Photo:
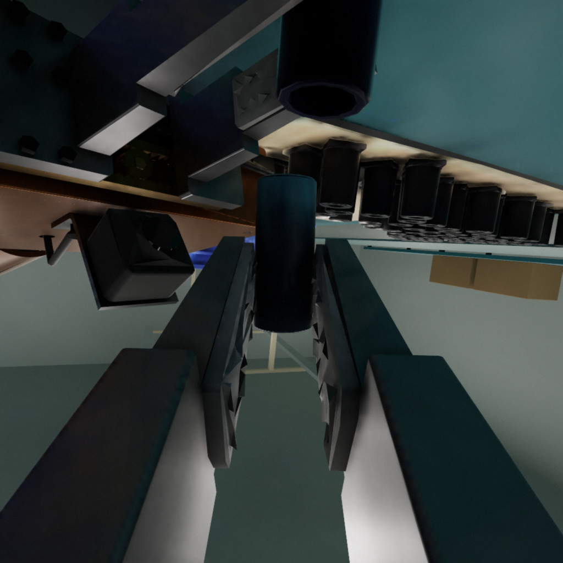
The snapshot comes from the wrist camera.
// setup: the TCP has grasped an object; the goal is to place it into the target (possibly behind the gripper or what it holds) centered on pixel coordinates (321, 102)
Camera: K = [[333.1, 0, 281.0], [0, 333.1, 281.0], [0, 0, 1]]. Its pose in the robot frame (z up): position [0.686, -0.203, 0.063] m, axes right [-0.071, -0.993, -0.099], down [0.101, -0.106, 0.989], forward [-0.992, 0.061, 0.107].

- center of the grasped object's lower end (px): [286, 180]
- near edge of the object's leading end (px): [285, 173]
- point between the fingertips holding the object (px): [284, 273]
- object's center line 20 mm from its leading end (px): [284, 276]
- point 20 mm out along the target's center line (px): [311, 202]
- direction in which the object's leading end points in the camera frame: [0.03, -1.00, -0.09]

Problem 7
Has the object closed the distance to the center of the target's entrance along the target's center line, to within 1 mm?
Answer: no
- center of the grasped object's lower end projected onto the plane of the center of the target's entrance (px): [294, 100]
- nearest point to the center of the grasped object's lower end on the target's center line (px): [313, 182]

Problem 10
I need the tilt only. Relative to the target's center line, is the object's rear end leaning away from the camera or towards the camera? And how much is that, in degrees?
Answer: 1° towards

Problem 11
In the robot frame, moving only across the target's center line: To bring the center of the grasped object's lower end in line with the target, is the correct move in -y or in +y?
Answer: -y

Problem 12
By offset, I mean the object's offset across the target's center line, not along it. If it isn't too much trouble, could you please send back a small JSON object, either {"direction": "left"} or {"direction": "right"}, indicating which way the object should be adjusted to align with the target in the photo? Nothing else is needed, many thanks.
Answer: {"direction": "right"}

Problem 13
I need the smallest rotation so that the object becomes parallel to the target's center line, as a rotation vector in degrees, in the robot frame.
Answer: [-4, -1, 0]

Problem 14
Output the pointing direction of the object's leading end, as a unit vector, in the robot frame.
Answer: [-0.02, 0.08, -1.00]
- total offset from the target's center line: 5.6 mm
